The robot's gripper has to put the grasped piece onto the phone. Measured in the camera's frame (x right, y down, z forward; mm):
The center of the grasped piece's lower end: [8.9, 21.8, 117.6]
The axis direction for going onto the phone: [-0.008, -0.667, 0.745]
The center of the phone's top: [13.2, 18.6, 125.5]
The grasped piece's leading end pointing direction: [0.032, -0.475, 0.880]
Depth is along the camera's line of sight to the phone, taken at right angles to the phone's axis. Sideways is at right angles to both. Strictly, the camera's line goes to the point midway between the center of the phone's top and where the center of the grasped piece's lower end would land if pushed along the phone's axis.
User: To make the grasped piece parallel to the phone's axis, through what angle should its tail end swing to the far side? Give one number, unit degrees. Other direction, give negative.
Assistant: +14
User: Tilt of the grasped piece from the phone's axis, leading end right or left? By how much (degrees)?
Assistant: 1 degree right
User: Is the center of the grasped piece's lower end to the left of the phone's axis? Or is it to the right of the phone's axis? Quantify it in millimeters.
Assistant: 4.0 mm left
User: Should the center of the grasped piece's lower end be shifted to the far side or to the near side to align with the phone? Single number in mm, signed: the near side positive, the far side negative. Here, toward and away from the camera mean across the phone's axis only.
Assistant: -3.4
